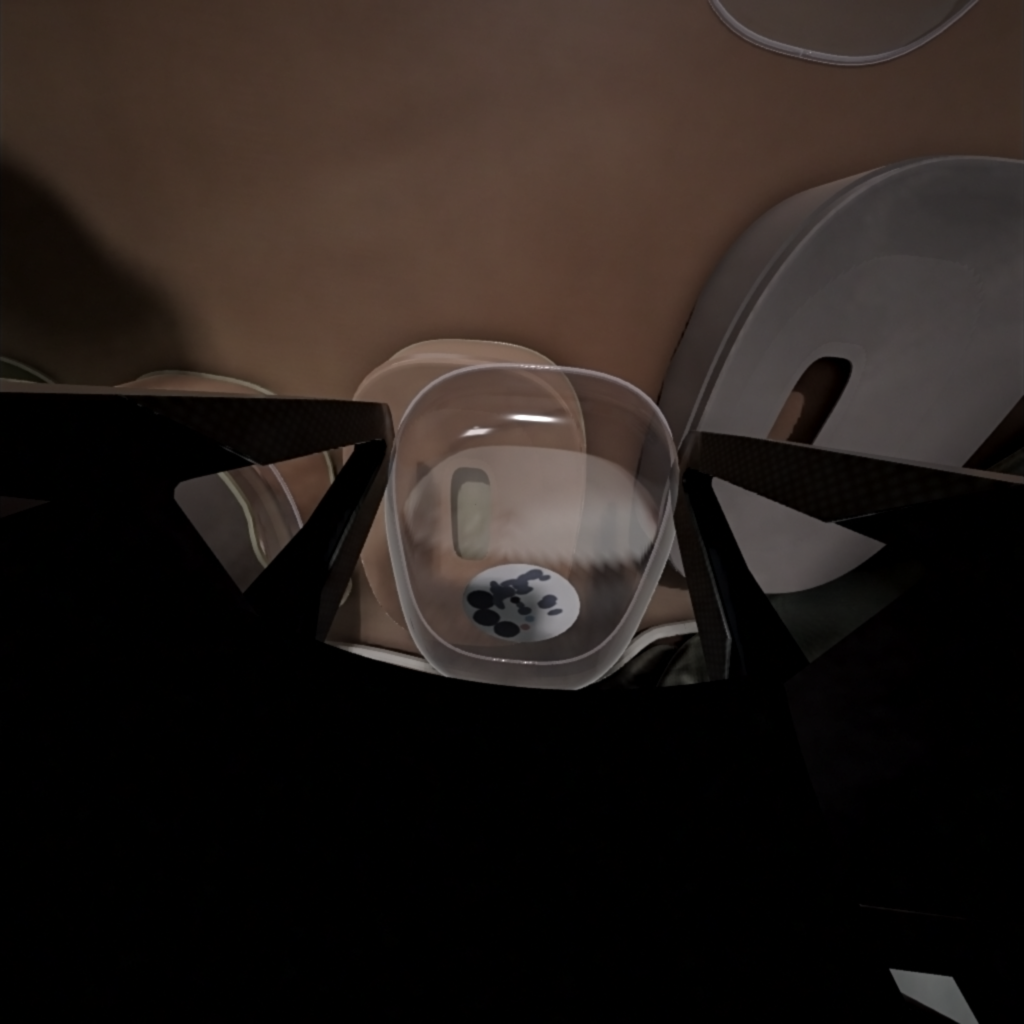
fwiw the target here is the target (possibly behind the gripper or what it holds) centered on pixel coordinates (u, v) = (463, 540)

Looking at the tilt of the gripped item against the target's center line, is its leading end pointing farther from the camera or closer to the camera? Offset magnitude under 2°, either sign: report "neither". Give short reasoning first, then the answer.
If it were straight, the gripped item would be seen about 39° from end-on
It's seen about 43° from end-on
Its back end leans 43 - 39 = 4° farther from the camera, so its leading end points closer to the camera
Answer: closer

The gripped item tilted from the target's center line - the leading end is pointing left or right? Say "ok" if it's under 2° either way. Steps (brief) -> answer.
Leading end at (522, 559)
20 mm back along its center line: (520, 601)
If it were straight, that would be at (521, 598)
The difference has a component of 0.1 px left
At about 3.03 px/mm, that's 0.1 / 3.03 = 0.0 mm
Its back end leans asin(0.0 / 20) = 0° that way
Answer: ok

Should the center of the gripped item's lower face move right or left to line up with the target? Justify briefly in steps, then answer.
Leading end at (522, 559), target at (463, 540)
Gap along the axis ≈ 9.6 mm
Pushed straight on, it lands at (523, 544)
Its miss has a component of 59.6 px right
Scale that way ≈ 2.46 px/mm
Offset = 59.6 / 2.46 = 24.2 mm
Answer: left

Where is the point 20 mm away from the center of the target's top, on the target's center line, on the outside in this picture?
(453, 573)

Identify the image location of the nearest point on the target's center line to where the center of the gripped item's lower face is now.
(459, 555)
